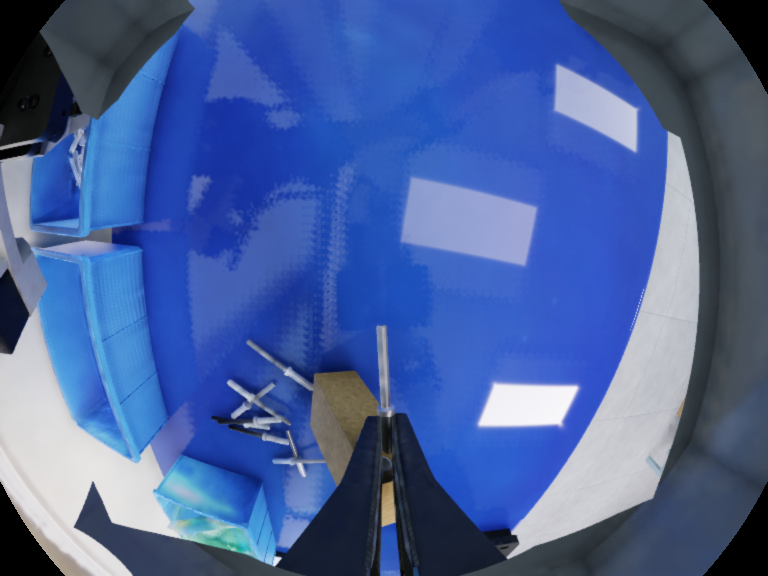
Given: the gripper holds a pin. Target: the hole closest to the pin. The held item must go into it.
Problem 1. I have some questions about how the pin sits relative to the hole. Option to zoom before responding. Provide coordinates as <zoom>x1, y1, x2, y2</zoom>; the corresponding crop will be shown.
<zoom>330, 370, 470, 510</zoom>
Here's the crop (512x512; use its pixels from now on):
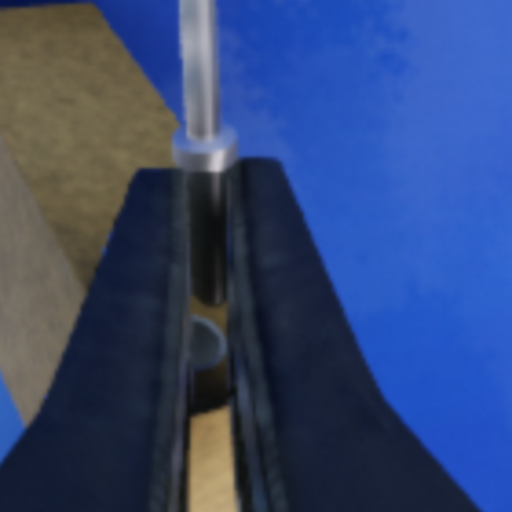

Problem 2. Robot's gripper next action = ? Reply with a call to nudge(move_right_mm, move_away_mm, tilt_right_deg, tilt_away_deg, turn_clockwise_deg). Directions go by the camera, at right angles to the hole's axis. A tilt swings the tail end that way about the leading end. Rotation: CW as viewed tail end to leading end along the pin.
nudge(-1.3, 2.6, 14, -5, 0)
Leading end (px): [213, 299]
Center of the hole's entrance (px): [188, 341]
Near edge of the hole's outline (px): [181, 364]
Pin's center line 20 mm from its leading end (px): [204, 131]
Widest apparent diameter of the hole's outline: 66 px
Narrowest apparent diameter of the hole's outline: 46 px
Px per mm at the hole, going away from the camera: 6.7
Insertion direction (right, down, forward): [-0.18, 0.95, 0.25]

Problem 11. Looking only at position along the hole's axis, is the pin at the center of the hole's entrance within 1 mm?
No
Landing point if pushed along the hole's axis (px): [195, 361]
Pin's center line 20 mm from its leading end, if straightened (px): [256, 150]
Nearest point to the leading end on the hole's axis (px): [206, 279]
